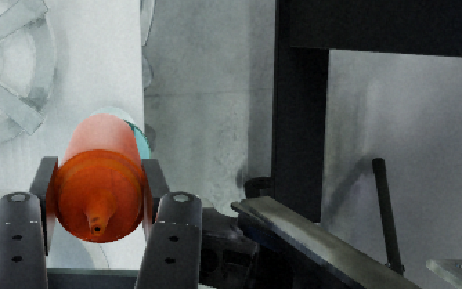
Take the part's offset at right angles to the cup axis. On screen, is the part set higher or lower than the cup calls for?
higher
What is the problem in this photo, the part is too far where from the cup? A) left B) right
A
